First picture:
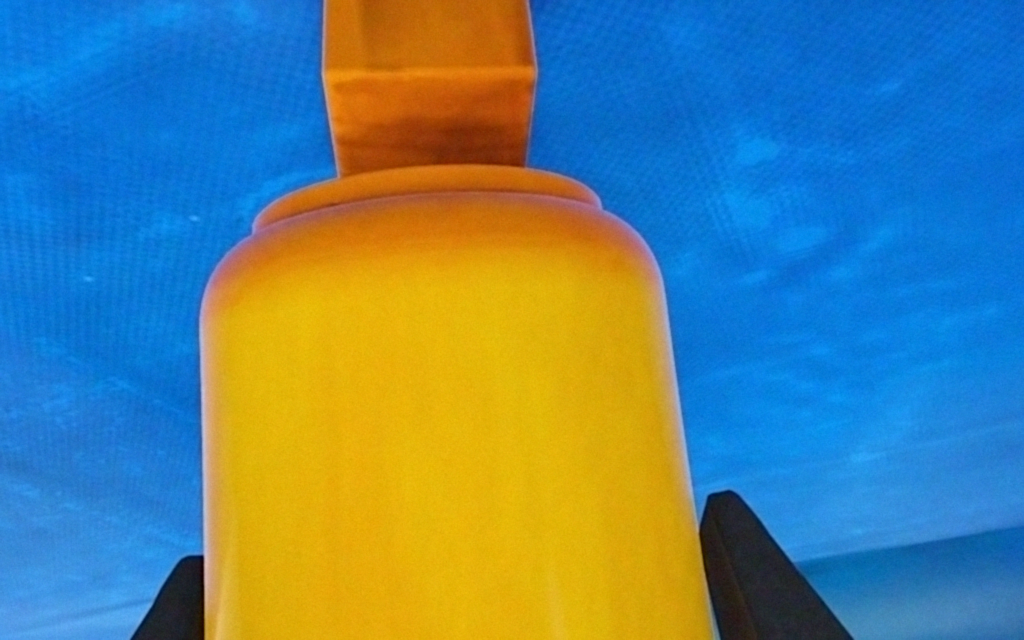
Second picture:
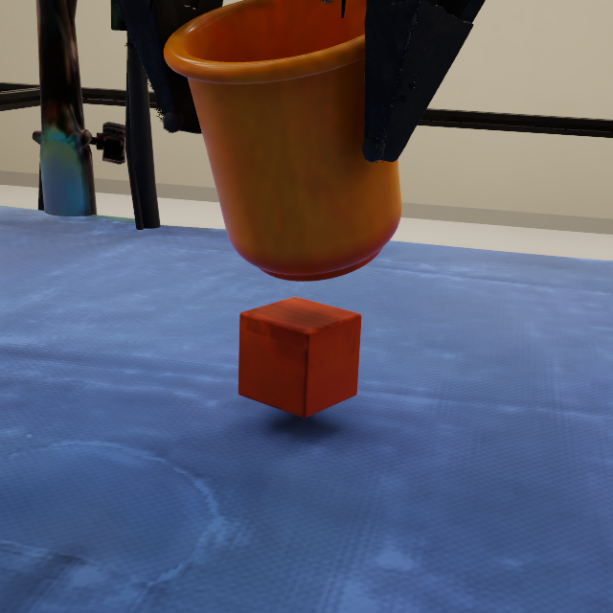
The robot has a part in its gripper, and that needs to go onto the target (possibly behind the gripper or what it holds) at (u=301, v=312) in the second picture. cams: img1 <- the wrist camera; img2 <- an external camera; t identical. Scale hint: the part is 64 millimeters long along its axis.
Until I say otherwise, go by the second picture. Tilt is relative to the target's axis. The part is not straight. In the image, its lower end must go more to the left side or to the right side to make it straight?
left
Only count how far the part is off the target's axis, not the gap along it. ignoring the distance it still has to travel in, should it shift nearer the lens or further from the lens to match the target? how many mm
nearer the lens, 6.7 mm
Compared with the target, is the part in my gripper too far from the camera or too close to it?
It's too far from the camera.
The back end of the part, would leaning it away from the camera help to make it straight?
Yes
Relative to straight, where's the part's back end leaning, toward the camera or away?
It's leaning toward the camera.
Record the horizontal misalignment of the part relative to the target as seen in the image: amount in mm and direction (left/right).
4.1 mm right
